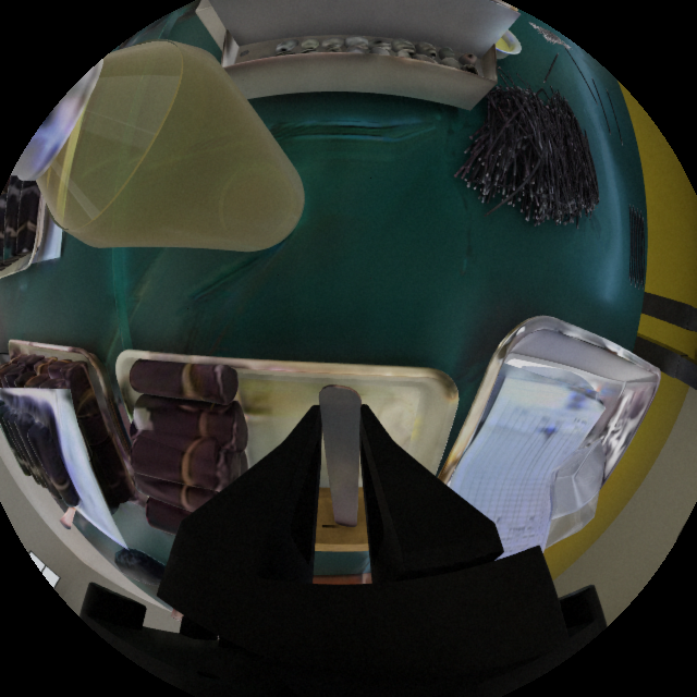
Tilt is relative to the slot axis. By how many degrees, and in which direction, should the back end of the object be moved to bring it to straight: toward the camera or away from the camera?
4°, toward the camera
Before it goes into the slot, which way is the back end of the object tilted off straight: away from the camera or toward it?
The back end is tilted 4° away from the camera.
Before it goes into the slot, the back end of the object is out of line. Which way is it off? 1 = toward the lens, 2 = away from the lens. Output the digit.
2
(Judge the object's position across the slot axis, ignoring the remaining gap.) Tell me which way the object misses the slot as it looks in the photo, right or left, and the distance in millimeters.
Right, 9.8 millimeters
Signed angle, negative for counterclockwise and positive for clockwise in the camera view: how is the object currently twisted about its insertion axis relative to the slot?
12°
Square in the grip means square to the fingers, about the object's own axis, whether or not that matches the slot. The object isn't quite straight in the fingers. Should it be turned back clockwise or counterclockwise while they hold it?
It should be turned back counterclockwise, 13 degrees.
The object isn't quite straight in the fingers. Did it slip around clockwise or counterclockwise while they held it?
It slipped around clockwise, 13 degrees.
